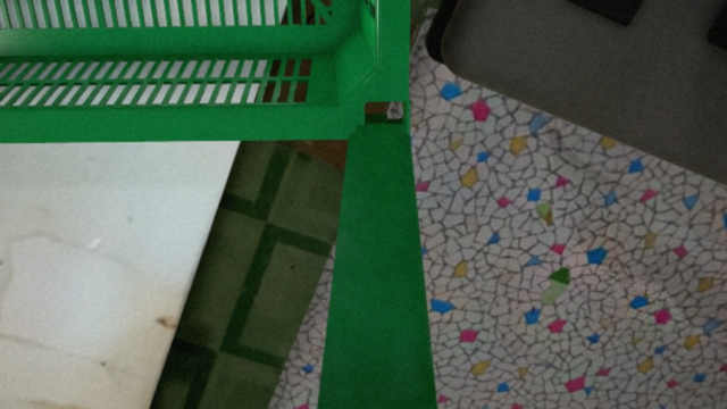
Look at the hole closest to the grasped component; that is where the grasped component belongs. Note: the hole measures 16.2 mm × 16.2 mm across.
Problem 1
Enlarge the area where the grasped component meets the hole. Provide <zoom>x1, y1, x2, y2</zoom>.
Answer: <zoom>260, 20, 470, 230</zoom>
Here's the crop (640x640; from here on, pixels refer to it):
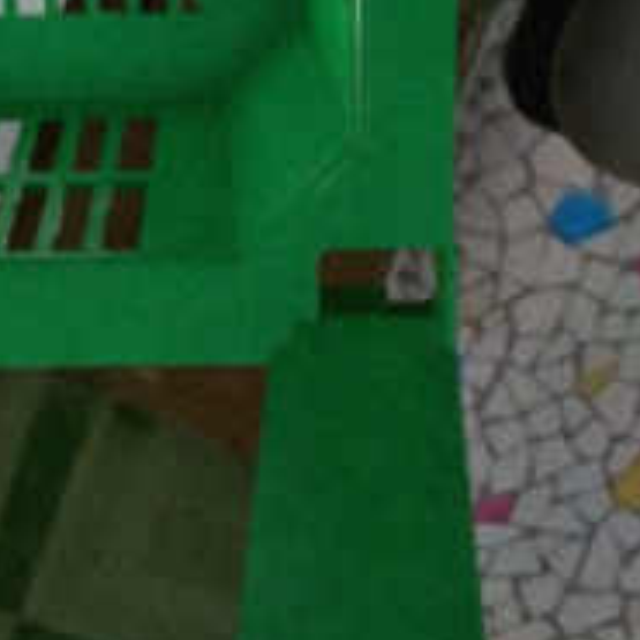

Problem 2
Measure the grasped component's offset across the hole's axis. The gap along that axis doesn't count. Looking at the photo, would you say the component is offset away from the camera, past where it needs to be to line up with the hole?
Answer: No

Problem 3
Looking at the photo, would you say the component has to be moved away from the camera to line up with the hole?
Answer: Yes

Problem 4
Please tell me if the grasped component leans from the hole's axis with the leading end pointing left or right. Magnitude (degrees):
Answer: 1° right
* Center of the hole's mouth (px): (381, 311)
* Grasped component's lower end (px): (367, 384)
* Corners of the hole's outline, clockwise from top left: (316, 249), (447, 248), (445, 370), (317, 372)
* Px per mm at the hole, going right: 8.0
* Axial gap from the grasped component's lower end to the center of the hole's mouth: 35 mm
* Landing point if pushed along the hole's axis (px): (362, 277)
